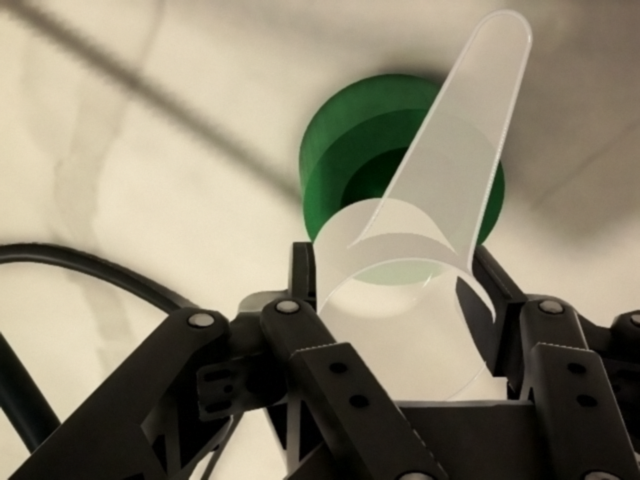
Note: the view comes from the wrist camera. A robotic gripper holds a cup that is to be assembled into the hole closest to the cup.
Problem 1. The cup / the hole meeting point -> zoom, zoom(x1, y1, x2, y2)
zoom(190, 70, 560, 440)
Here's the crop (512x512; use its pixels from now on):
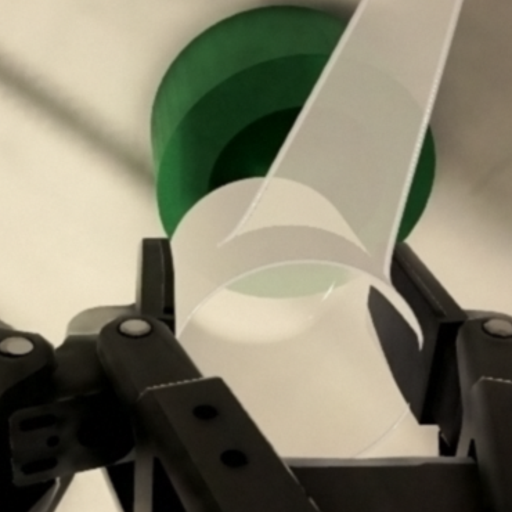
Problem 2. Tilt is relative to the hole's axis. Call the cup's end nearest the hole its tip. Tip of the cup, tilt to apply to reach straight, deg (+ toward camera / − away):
9°
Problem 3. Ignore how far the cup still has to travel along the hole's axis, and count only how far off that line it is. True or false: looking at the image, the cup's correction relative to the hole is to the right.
True
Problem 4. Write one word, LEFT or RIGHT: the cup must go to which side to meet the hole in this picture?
RIGHT
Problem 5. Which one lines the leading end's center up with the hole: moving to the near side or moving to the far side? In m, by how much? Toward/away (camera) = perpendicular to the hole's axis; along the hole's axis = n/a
near side, 0.0006 m
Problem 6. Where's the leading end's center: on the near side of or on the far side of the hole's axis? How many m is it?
far side, 0.0006 m
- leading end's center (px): (257, 259)
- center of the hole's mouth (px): (297, 189)
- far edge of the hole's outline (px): (318, 257)
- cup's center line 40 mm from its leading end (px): (288, 352)
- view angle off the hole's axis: 33°
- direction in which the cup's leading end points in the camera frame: [-0.05, -0.42, 0.91]
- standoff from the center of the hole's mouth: 0.0229 m
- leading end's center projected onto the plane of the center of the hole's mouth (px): (244, 209)
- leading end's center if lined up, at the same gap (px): (316, 238)
